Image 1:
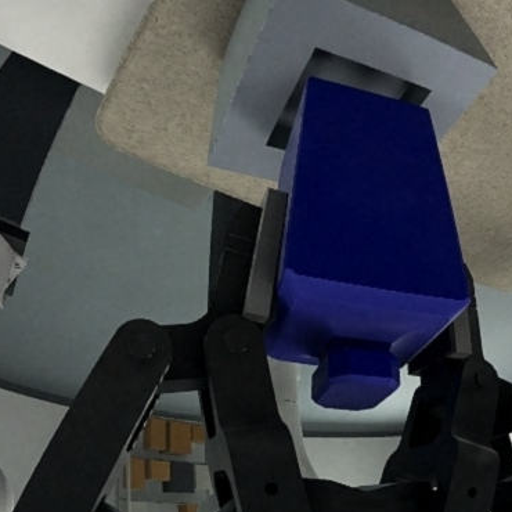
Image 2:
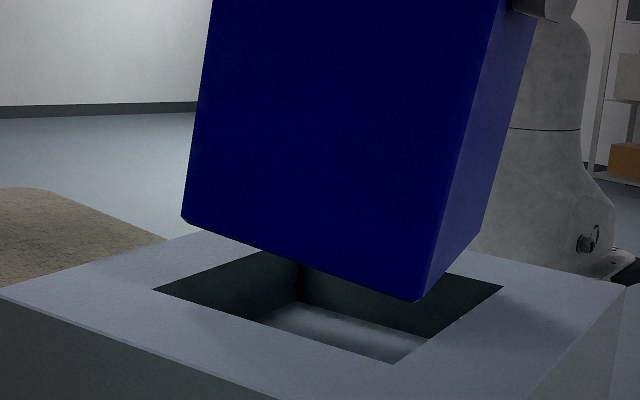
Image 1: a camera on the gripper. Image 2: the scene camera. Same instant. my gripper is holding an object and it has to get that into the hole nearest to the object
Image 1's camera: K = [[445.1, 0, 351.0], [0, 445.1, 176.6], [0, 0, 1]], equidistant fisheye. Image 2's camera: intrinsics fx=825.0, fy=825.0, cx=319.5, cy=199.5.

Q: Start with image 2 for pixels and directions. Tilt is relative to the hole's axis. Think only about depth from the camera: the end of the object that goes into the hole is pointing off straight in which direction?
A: Away from the camera
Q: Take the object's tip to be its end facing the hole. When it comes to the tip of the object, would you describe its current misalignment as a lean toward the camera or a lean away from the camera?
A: Away
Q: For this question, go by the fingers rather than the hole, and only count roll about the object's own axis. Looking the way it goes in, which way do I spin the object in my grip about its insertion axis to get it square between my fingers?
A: Clockwise
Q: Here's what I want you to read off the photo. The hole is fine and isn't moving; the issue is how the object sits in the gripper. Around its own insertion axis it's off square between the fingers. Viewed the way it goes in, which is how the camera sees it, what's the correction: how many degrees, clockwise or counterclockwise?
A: 6 degrees clockwise
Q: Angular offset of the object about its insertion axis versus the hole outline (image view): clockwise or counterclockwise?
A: counterclockwise
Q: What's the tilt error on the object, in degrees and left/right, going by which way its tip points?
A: 7° left
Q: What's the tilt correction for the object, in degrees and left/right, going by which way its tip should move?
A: 7° right
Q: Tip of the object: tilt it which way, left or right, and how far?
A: 7° to the right
